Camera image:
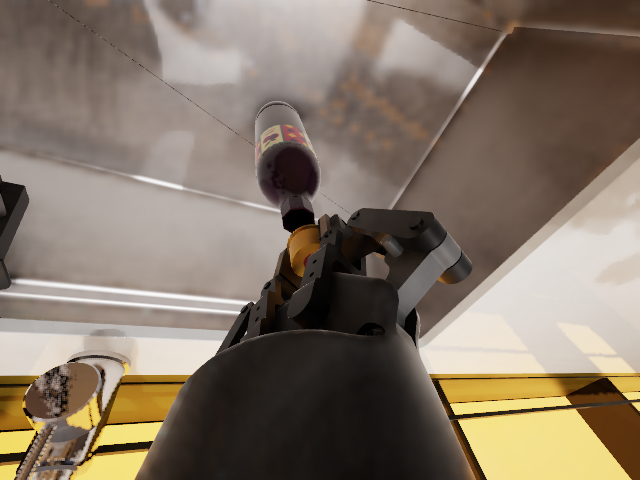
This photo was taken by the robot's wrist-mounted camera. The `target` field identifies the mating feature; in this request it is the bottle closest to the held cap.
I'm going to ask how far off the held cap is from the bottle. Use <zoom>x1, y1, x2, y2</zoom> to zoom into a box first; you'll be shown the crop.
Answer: <zoom>240, 180, 340, 280</zoom>
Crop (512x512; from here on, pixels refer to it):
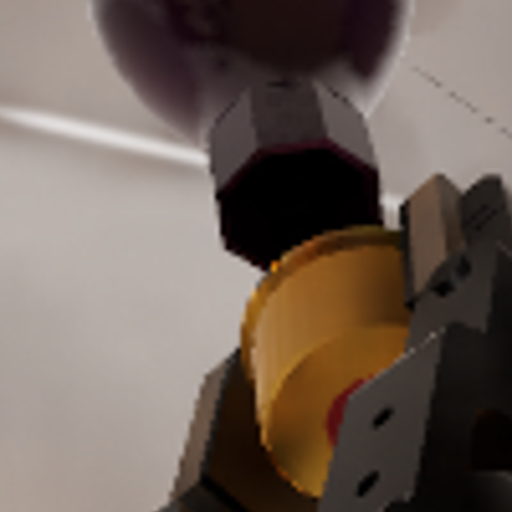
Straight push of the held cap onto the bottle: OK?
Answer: Not yet. Swing the held cap's rear end 9 deg away from the viewer, pivoting on its leading end. Shift the held cap 4.6 mm to the left and 2.6 mm toward the viewer. Then slide it straight on.
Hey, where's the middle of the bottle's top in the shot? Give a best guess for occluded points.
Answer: x=301, y=210
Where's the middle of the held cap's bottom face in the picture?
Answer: x=362, y=333
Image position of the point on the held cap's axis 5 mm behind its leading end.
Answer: x=366, y=354
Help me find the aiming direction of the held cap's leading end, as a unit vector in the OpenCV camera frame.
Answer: [-0.15, -0.52, 0.84]
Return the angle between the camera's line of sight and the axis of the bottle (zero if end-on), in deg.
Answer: 37
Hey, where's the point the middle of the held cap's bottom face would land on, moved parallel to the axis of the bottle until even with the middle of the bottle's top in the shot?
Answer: x=334, y=217
